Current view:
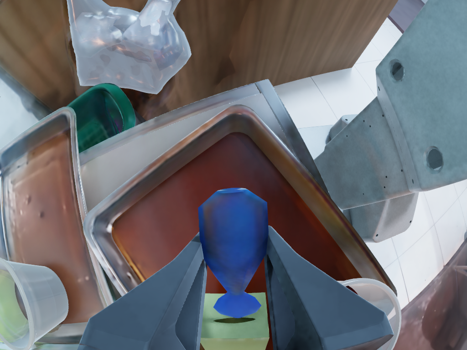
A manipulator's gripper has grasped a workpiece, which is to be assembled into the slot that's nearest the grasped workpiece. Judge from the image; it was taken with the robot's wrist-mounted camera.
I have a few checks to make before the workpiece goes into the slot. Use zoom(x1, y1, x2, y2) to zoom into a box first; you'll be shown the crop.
zoom(160, 190, 320, 350)
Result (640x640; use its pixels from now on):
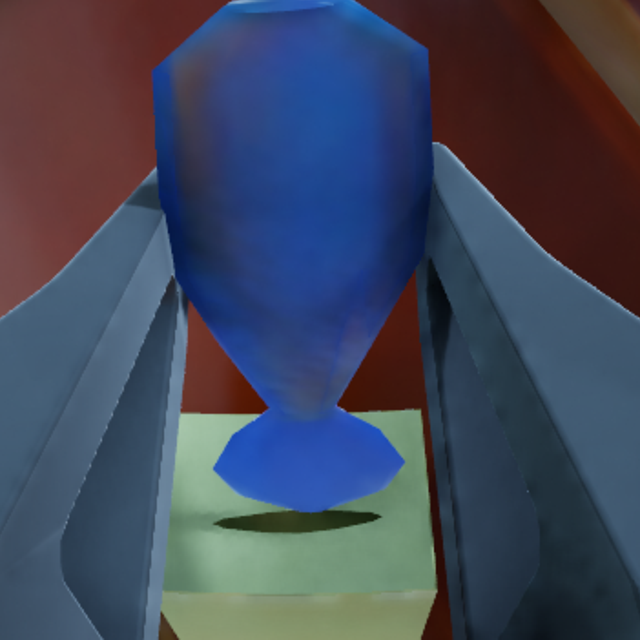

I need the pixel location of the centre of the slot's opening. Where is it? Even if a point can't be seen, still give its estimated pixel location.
x=297, y=521

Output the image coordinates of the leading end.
x=311, y=505

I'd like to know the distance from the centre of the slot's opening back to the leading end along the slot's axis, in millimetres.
17 mm

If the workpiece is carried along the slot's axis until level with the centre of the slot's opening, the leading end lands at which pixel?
x=313, y=533

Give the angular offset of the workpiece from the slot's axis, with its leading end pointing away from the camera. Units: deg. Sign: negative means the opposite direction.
2

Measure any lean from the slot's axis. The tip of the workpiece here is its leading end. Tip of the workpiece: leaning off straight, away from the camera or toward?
Away

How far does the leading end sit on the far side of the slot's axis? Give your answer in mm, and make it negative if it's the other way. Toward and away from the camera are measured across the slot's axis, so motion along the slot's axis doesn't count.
-3

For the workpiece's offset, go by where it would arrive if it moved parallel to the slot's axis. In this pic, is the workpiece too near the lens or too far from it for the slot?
Too near

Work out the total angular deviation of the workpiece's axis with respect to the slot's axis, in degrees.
2°
